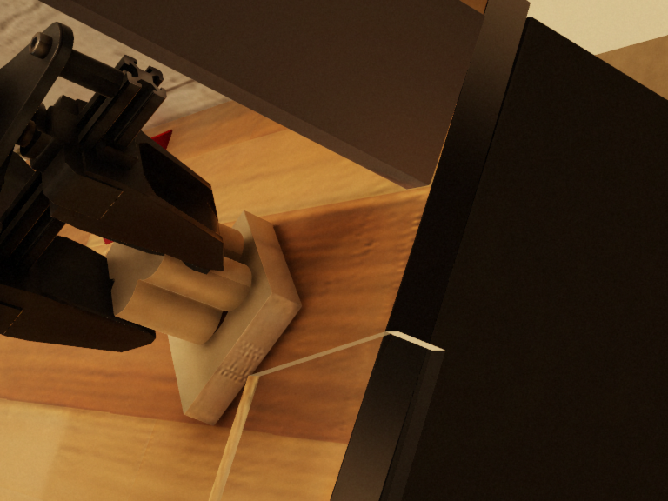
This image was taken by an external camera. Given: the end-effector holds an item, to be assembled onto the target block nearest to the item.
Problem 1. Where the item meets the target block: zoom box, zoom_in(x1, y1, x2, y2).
zoom_in(0, 60, 390, 450)
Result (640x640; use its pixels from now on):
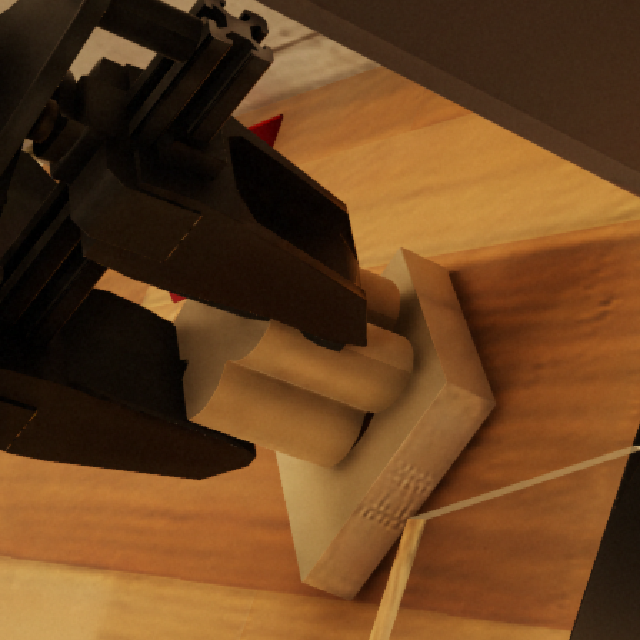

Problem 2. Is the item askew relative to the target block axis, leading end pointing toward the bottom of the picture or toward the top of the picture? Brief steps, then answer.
Leading end at [359, 374]
20 mm back along its center line: [254, 334]
If it were straight, that would be at [250, 326]
The difference has a component of 6.1 px toward the bottom of the picture
At about 6.41 px/mm, that's 6.1 / 6.41 = 1.0 mm
Its back end leans asin(1.0 / 20) = 3° that way, so its leading end points toward the top of the picture
Final answer: up

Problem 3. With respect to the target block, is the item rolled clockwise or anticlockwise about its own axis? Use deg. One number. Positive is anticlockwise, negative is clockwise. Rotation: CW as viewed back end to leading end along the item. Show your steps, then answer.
Across its leading end, its midline runs from [312, 425] to [406, 320]
Matched to the target block, that would run from [315, 436] to [403, 310]
So it's rolled about 11° clockwise
Final answer: -11

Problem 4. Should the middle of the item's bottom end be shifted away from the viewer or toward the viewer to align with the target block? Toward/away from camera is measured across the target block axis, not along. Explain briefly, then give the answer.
Leading end at [359, 374], target block at [352, 409]
Gap along the axis ≈ 2.2 mm
Pushed straight on, it lands at [370, 379]
Its miss has a component of 4.4 px toward the viewer
Scale that way ≈ 2.38 px/mm
Offset = 4.4 / 2.38 = 1.8 mm
Final answer: away

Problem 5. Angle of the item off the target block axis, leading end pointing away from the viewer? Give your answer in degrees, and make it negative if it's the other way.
7

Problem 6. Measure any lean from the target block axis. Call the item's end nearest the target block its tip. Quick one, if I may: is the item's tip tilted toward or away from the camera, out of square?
Away
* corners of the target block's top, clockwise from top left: [400, 239], [446, 380], [301, 589], [270, 434]
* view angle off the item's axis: 60°
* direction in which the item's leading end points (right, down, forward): [0.77, 0.32, 0.55]
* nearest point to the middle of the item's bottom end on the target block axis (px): [340, 404]
